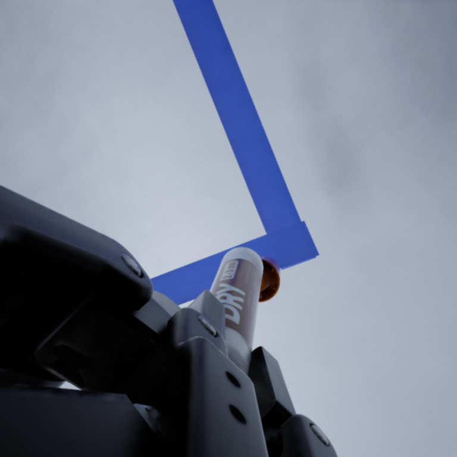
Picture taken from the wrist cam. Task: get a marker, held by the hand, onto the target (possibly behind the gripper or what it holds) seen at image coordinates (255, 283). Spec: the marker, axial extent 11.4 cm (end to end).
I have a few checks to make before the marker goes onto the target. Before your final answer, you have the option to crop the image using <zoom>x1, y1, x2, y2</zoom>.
<zoom>180, 220, 280, 320</zoom>
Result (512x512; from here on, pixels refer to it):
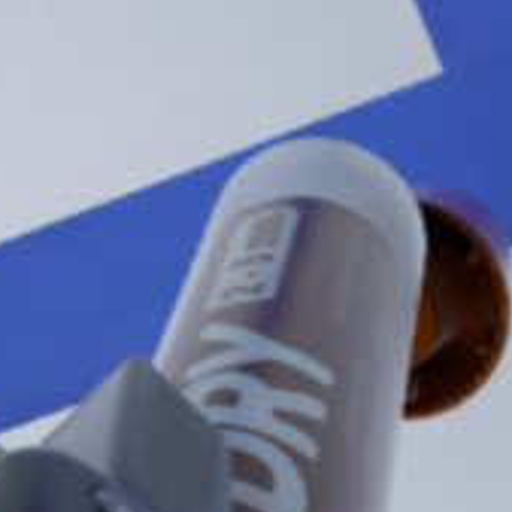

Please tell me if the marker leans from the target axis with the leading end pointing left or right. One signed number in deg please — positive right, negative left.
-6

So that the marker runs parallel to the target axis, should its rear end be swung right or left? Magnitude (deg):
Left, 6°
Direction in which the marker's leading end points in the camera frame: [0.10, -0.22, 0.97]
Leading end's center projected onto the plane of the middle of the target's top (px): (323, 236)
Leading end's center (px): (317, 241)
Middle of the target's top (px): (387, 322)

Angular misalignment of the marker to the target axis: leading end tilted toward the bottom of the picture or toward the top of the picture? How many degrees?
Up, 7°

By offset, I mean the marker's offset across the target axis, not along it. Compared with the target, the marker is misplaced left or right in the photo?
Left

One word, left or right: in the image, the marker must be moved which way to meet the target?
right
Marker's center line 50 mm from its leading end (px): (256, 470)
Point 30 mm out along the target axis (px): (322, 403)

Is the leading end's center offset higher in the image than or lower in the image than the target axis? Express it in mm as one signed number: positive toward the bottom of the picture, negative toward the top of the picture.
-7.0
